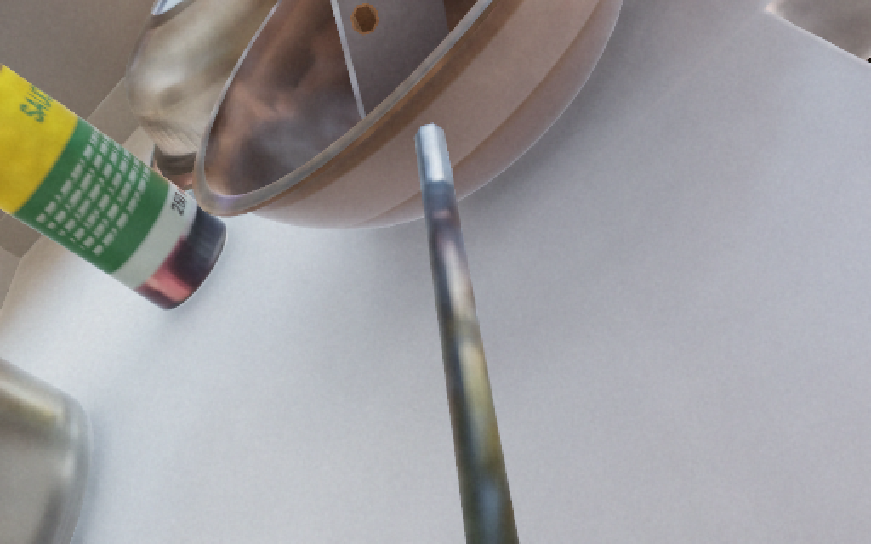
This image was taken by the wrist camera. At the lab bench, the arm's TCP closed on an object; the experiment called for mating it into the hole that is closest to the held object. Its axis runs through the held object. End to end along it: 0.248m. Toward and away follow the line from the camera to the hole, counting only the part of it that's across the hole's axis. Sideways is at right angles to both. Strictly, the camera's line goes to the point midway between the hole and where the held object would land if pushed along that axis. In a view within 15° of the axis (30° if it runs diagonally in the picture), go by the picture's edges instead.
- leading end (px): (430, 138)
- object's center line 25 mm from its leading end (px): (437, 187)
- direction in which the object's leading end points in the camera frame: [-0.07, -0.55, 0.83]
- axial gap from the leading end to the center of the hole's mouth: 121 mm
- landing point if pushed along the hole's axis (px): (358, 10)
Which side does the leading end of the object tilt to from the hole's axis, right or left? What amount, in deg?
right, 8 degrees
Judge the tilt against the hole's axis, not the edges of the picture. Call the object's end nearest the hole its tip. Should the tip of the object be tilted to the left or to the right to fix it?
The tip should be tilted to the left.
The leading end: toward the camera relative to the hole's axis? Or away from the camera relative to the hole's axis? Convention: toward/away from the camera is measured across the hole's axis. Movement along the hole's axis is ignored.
toward
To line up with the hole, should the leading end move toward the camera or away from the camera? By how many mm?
away, 4 mm
